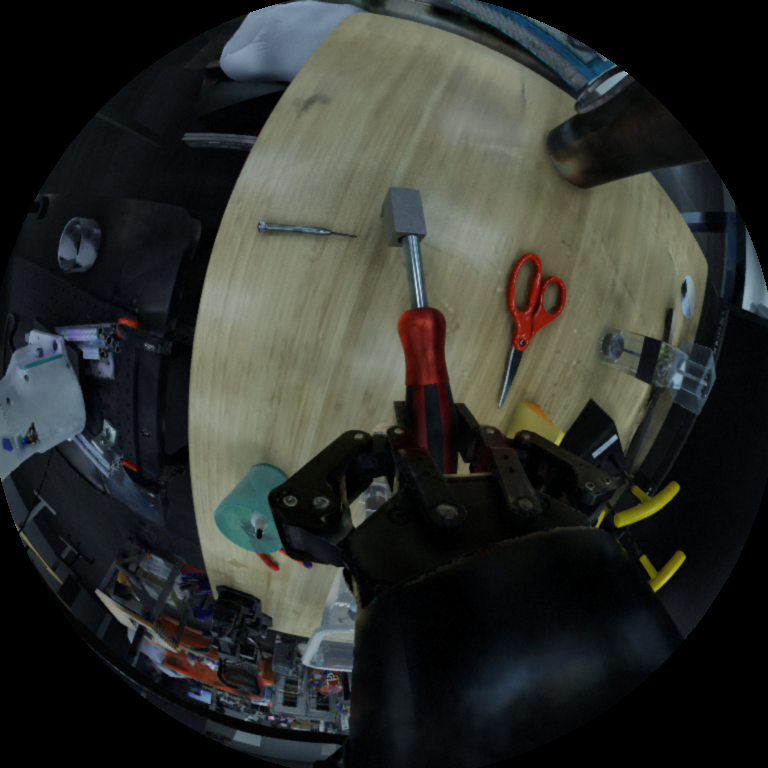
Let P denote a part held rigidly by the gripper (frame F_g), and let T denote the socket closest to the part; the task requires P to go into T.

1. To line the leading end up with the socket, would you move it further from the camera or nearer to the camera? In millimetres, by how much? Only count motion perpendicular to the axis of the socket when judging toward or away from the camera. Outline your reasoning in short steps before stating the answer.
Leading end at (410, 238), socket at (405, 239)
Gap along the axis ≈ 3.4 mm
Pushed straight in, it lands at (409, 234)
Its miss has a component of 5.0 px nearer to the camera
Scale that way ≈ 0.73 px/mm
Offset = 5.0 / 0.73 = 6.8 mm
Answer: 6.8 mm further

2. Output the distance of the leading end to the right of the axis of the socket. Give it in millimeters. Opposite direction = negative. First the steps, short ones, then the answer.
Leading end at (410, 238), socket at (405, 239)
Gap along the axis ≈ 3.4 mm
Pushed straight in, it lands at (409, 234)
Its miss has a component of 4.5 px to the right
Scale that way ≈ 1.53 px/mm
Offset = 4.5 / 1.53 = 2.9 mm
Answer: 2.9

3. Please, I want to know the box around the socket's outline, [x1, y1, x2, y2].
[397, 235, 414, 243]

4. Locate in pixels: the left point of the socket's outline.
(397, 240)

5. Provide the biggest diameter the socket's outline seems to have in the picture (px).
17

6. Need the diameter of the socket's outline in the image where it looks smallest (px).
8

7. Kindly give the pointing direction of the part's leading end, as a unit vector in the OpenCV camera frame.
[-0.09, -0.99, -0.04]

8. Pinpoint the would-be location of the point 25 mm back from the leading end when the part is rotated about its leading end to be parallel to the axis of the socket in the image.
(414, 273)

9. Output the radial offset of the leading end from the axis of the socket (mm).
7.5
